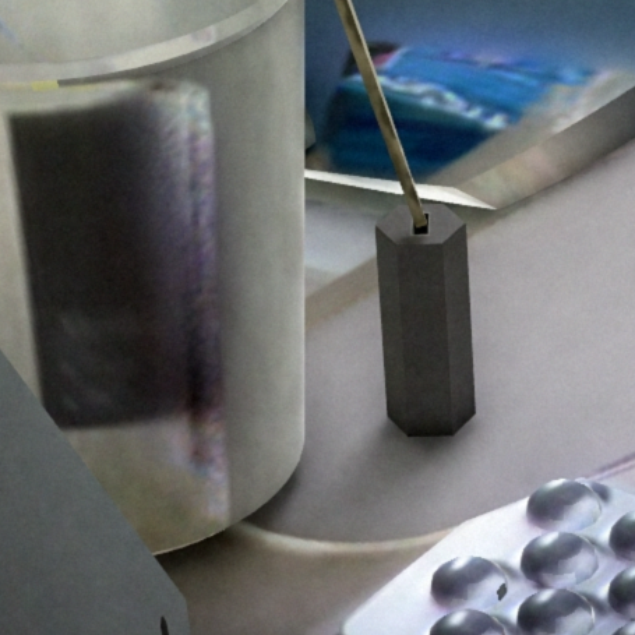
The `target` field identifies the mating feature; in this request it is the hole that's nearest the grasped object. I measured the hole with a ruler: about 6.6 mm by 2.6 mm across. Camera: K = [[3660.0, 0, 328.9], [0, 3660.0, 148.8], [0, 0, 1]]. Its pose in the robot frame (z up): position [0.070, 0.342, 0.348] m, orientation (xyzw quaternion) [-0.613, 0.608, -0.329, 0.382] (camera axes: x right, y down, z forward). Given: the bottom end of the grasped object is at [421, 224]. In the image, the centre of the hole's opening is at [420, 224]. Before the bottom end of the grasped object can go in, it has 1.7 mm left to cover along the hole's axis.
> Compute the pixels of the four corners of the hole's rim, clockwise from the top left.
[412, 214], [428, 213], [427, 234], [411, 234]
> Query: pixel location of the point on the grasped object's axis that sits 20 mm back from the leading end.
[388, 130]
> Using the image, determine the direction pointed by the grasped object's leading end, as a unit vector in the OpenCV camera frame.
[0.28, 0.77, 0.57]
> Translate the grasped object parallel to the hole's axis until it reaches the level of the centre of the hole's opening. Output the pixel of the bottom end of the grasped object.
[421, 233]
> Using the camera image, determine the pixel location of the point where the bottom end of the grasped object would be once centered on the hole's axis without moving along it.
[419, 215]
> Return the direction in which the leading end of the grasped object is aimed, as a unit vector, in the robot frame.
[0.12, -0.21, -0.97]
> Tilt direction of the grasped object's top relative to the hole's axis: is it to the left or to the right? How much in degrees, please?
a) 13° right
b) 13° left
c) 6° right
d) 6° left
b
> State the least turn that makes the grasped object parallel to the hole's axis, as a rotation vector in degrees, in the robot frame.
[12, 7, 0]
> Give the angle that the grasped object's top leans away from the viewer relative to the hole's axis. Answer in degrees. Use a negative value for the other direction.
-7
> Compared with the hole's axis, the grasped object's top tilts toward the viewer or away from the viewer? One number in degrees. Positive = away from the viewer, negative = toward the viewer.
-7
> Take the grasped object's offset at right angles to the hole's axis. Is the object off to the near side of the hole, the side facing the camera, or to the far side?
near
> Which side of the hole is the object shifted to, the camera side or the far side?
The camera side, 3 mm.
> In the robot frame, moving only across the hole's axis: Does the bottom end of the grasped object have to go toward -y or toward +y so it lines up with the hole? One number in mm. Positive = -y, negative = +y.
0
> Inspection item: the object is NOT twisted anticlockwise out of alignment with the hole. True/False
False
